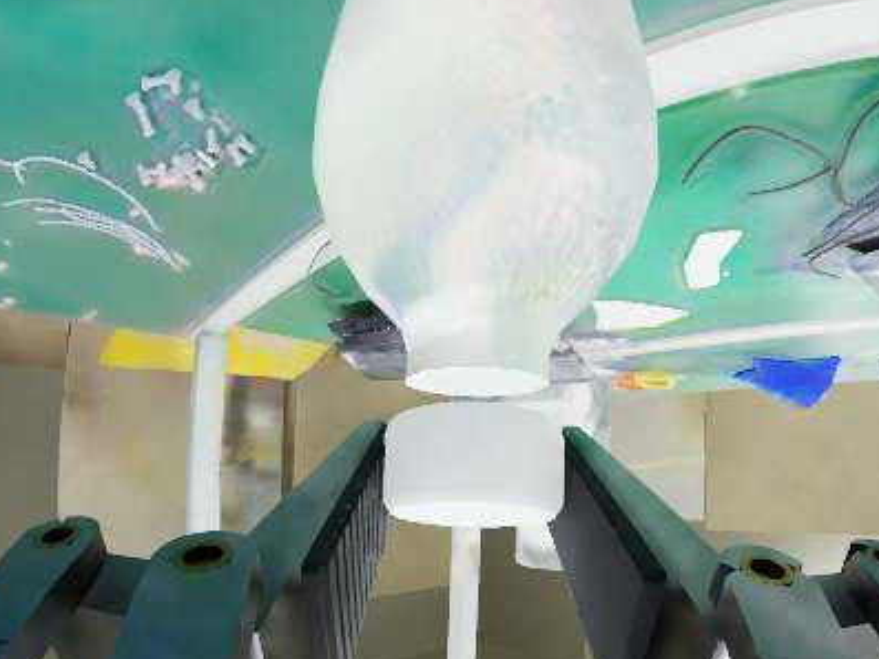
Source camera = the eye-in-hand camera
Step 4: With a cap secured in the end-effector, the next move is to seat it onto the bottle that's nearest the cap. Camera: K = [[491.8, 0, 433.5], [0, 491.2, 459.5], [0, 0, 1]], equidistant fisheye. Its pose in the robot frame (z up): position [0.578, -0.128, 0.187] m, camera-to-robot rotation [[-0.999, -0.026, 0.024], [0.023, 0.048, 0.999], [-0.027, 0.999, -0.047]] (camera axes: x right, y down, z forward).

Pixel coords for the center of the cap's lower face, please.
(474, 433)
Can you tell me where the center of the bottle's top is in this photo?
(476, 383)
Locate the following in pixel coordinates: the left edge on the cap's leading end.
(387, 431)
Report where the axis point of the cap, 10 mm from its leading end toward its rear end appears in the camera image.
(473, 481)
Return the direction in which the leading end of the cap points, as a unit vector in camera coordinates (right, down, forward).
[0.04, -0.97, 0.25]
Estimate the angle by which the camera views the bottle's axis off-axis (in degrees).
78
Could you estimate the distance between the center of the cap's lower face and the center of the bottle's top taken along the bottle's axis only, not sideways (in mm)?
11
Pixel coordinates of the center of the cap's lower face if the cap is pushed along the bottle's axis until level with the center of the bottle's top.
(475, 380)
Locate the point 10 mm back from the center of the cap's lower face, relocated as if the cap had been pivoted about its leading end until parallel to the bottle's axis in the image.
(473, 482)
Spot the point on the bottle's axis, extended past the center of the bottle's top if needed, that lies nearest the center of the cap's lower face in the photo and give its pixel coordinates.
(475, 434)
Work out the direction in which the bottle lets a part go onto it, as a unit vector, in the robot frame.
[0.00, 0.00, -1.00]
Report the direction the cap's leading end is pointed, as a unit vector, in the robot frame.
[-0.01, 0.21, -0.98]
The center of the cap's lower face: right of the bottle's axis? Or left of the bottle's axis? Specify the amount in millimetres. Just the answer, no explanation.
0 mm
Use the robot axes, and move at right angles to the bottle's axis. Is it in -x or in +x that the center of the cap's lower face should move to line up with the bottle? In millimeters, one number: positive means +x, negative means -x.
0
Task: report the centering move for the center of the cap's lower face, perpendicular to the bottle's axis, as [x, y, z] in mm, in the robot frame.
[-0.4, 2.6, 0.0]
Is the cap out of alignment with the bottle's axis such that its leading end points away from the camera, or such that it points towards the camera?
Away
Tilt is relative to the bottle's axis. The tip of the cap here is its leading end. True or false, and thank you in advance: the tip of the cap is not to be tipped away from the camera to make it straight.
True
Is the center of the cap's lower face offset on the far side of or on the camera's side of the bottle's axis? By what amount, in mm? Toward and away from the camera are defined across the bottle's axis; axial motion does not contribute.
Hard to tell from this view: somewhere between 4 mm to the camera's side and 6 mm to the far side. A closer look or another angle would help.
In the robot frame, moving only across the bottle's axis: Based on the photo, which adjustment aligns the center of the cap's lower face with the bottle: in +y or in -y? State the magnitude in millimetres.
3 mm +y
